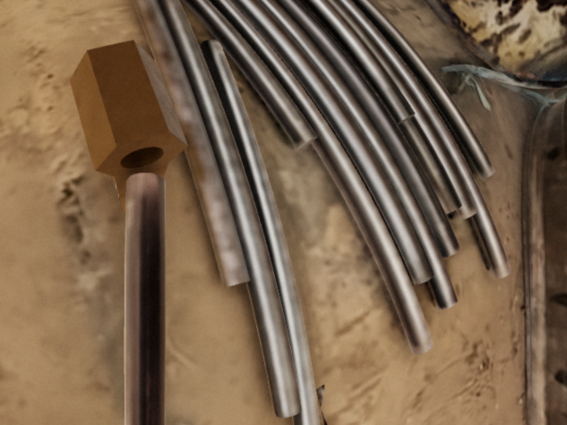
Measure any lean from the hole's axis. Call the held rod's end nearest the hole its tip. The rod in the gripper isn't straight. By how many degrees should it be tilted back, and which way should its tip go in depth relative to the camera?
3°, tip toward the camera

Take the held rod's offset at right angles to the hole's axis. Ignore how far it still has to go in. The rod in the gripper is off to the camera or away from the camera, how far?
Away from the camera, 9.1 mm.

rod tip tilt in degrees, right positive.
17
